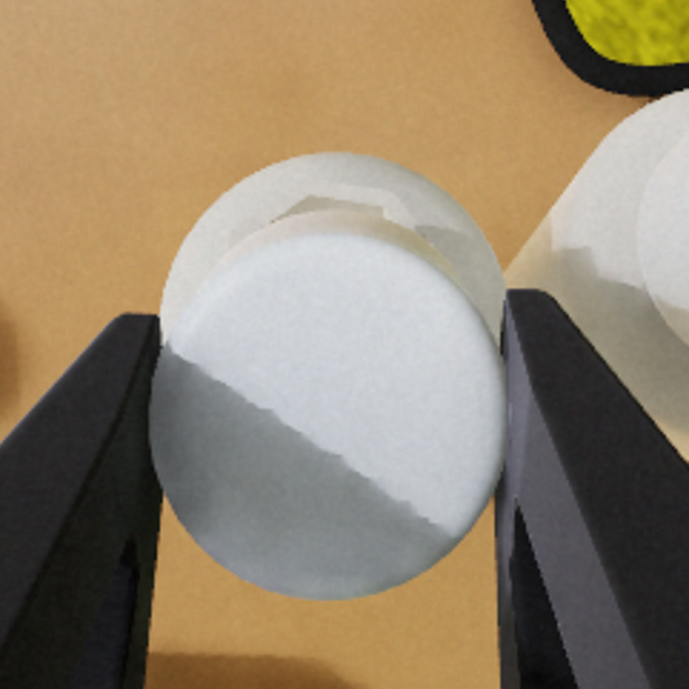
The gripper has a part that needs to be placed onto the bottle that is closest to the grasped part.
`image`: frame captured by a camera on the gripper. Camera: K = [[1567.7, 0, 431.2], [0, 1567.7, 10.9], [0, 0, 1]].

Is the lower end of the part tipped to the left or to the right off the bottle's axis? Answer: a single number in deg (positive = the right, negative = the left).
-0.3
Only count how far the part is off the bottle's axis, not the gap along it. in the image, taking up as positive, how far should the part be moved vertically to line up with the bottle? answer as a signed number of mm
+6.2 mm
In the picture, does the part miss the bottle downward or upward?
It misses downward in the picture.
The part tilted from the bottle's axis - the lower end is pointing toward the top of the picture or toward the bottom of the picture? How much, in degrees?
up, 12.5°
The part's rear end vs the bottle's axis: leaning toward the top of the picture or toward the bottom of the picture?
down
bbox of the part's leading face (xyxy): [178, 210, 486, 520]
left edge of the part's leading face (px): (178, 364)
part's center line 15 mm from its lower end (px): (331, 397)
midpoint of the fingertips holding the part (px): (331, 365)
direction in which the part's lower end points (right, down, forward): [-0.05, 0.06, 1.00]
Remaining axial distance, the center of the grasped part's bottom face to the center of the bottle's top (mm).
Unclear from nearly end-on: probably 0 to 8 mm. A look from the side would settle it.
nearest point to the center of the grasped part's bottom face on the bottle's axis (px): (332, 287)
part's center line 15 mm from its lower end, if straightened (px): (331, 351)
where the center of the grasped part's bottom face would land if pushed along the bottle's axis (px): (333, 366)
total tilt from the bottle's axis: 12.5°
